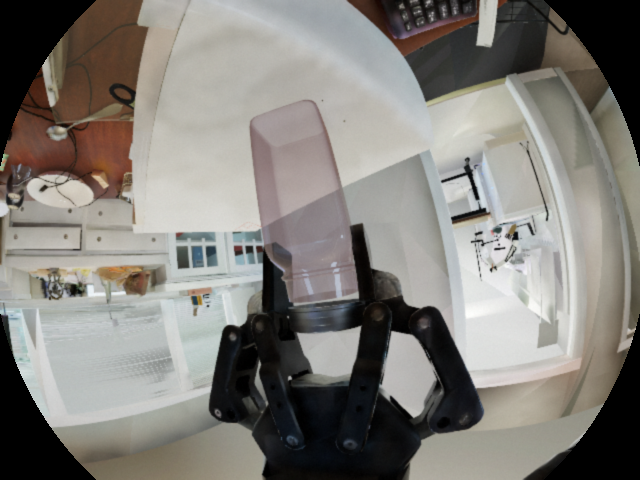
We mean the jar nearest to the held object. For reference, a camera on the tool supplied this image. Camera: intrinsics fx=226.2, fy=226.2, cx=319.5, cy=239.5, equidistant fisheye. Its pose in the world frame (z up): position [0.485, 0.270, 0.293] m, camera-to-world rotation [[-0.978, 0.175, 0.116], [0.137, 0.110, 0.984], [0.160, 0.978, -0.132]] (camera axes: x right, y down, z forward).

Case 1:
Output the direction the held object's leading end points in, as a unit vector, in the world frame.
[-0.03, 0.10, -0.99]
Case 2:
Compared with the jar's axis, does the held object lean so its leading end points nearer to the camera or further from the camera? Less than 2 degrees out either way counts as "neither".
Further
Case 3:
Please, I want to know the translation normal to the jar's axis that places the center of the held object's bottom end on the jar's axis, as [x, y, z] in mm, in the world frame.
[0.0, -1.7, 0.0]
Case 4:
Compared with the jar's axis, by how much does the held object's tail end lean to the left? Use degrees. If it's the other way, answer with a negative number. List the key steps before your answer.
Leading end at (326, 303)
10 mm back along its center line: (328, 322)
If it were straight, that would be at (329, 321)
The difference has a component of 0.8 px to the left
At about 1.89 px/mm, that's 0.8 / 1.89 = 0.4 mm
Its tail end leans asin(0.4 / 10) = 2° that way, so its leading end points to the right
Final answer: +2
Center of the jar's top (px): (324, 295)
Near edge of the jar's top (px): (325, 300)
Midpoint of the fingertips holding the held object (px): (316, 238)
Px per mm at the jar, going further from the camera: 0.2
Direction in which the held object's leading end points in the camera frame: [-0.12, -0.97, 0.22]
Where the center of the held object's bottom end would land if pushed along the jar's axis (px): (324, 295)
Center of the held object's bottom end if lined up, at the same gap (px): (326, 304)
